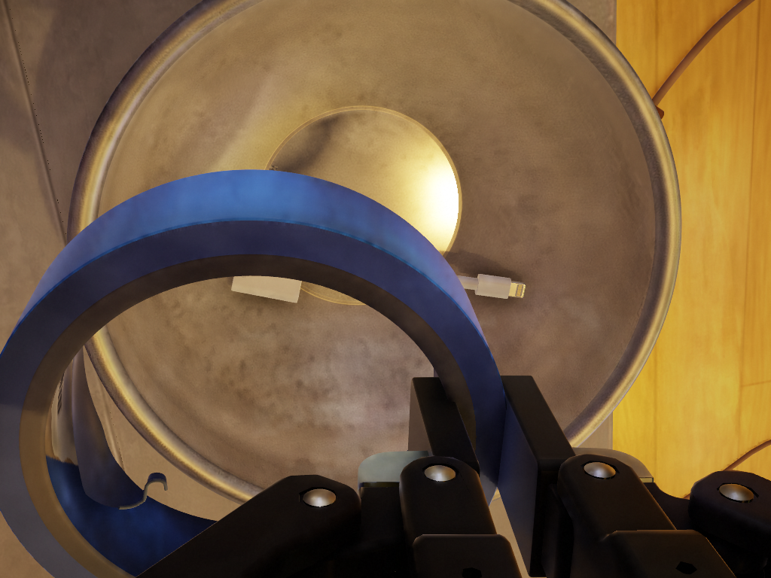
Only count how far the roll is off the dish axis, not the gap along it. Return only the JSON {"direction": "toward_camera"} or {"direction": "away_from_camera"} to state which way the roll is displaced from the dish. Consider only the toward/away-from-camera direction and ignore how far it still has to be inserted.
{"direction": "toward_camera"}
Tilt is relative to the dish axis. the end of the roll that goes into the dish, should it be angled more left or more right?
left
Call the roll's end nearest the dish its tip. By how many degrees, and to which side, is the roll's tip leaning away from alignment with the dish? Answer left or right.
2 degrees, right
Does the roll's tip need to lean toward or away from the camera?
It needs to lean away from the camera.
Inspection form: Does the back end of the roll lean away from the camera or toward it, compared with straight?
The back end leans 5° away from the camera.
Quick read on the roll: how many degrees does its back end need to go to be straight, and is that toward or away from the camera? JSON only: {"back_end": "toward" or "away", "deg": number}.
{"back_end": "toward", "deg": 5}
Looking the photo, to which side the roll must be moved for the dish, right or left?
Right
